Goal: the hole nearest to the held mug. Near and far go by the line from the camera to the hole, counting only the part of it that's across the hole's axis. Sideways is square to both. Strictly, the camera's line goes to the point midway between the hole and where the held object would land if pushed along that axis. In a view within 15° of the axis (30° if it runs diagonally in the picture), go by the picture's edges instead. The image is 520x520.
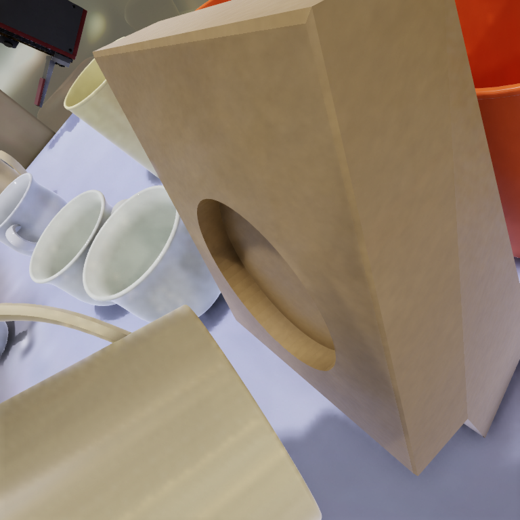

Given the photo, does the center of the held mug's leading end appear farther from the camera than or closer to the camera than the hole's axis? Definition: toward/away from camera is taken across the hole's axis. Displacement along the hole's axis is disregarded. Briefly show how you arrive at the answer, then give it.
Leading end at (247,403), hole at (259,288)
Gap along the axis ≈ 27.6 mm
Pushed straight in, it lands at (316,343)
Its miss has a component of 8.9 px closer to the camera
Scale that way ≈ 0.87 px/mm
Offset = 8.9 / 0.87 = 10.2 mm
Answer: Closer
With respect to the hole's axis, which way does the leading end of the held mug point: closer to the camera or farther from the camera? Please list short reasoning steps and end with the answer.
If it were straight, the held mug would be seen about 85° from end-on
It's seen about 87° from end-on
Its back end leans 87 - 85 = 2° farther from the camera, so its leading end points closer to the camera
Answer: Closer
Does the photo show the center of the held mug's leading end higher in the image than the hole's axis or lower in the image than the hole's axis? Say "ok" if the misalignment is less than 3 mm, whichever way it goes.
Lower
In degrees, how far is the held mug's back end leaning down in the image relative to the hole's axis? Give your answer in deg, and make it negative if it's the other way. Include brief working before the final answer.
Leading end at (247,403)
30 mm back along its center line: (155,469)
If it were straight, that would be at (161,480)
The difference has a component of 10.8 px up in the image
At about 3.83 px/mm, that's 10.8 / 3.83 = 2.8 mm
Its back end leans asin(2.8 / 30) = 5° that way, so its leading end points down in the image
Answer: -5
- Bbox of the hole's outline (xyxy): [196, 199, 335, 370]
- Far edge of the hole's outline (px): (246,308)
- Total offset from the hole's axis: 27.2 mm
